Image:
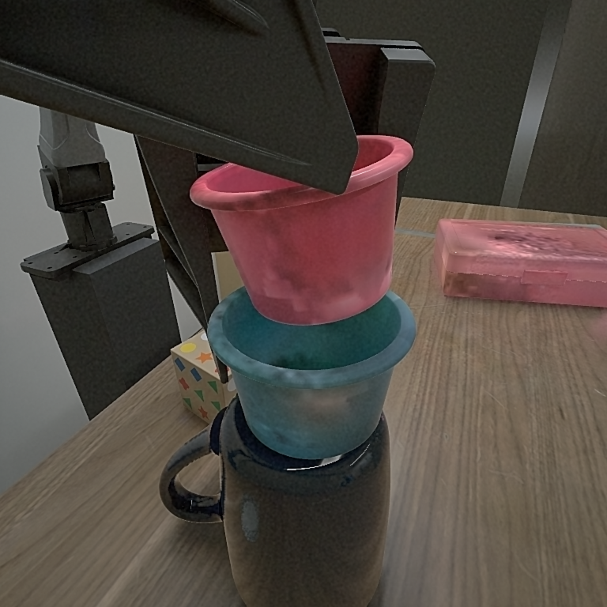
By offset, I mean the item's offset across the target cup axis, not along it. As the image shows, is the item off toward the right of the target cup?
Yes
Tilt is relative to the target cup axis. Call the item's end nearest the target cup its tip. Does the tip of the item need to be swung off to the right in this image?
No.
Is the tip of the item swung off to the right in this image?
Yes.
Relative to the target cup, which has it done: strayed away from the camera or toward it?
away
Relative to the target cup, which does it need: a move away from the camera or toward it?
toward
